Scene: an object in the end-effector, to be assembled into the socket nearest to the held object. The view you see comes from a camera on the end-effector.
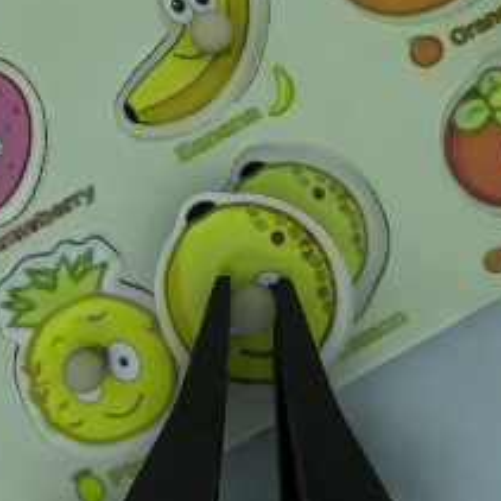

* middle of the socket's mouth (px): (299, 238)
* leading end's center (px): (252, 293)
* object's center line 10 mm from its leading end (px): (253, 304)
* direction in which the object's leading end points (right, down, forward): [0.02, 0.07, 1.00]
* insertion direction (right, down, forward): [0.02, -0.01, 1.00]
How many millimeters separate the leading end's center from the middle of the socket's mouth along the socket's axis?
Hard to tell when looking along the axis: roughly 5 to 21 mm. A look from the side would help.
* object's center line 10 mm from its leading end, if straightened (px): (253, 307)
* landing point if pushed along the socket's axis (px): (251, 275)
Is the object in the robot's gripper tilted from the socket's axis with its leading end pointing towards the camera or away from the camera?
away
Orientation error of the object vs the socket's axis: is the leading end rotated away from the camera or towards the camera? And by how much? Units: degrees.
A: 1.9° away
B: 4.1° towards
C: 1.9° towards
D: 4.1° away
D
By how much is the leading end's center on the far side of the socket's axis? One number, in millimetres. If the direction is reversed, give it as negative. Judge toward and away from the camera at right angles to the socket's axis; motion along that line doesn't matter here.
7
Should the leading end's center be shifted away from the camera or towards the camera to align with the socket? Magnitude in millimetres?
7 mm towards
